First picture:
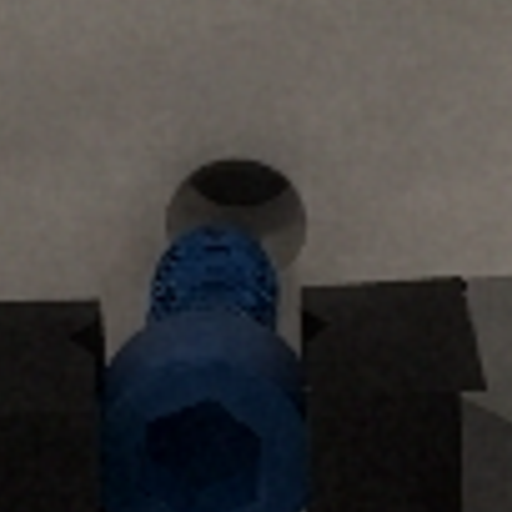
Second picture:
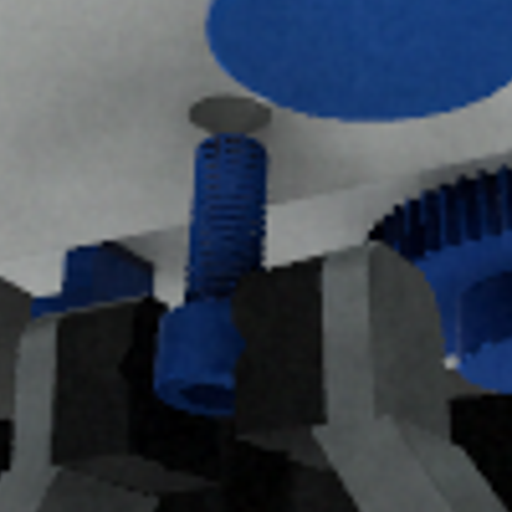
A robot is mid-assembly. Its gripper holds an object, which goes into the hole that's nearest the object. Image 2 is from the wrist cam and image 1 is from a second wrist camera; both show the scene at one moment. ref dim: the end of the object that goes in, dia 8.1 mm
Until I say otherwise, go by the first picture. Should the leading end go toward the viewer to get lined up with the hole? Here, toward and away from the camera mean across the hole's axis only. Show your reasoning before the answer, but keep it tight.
The first picture: leading end at [215, 284], hole at [236, 224]
The second picture: leading end at [232, 152], hole at [230, 116]
Let g be the gap along the axis, d the offset away from the first picture's camera, and s the offset to the right in the first picture
s ≈ -1.1 mm
In the first picture it looks 3.9 mm out along the axis: 0.39 g + 0.92 d + 0.01 s = 3.9
In the second picture it looks 3.9 mm out along the axis: 0.88 g + 0.43 d - 0.21 s = 3.9
Solving: g = 2.6 mm, d = 3.1 mm
So: yes

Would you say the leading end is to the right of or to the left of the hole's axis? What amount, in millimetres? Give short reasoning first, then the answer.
Leading end at [215, 284], hole at [236, 224]
Gap along the axis ≈ 2.6 mm
Pushed straight in, it lands at [216, 268]
Its miss has a component of 17.3 px to the left
Scale that way ≈ 15.29 px/mm
Offset = 17.3 / 15.29 = 1.1 mm
So: 1.1 mm left

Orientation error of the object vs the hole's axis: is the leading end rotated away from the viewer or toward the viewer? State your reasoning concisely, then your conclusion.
If it were straight, the object would be seen about 24° from end-on
It's seen about 21° from end-on
Its back end leans 24 - 21 = 3° toward the viewer, so its leading end points away from the viewer
So: away
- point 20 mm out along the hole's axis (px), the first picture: [230, 355]
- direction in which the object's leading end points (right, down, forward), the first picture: [-0.01, -0.29, 0.96]
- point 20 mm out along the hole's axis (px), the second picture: [224, 289]
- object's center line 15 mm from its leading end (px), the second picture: [225, 277]
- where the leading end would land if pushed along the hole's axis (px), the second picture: [233, 131]
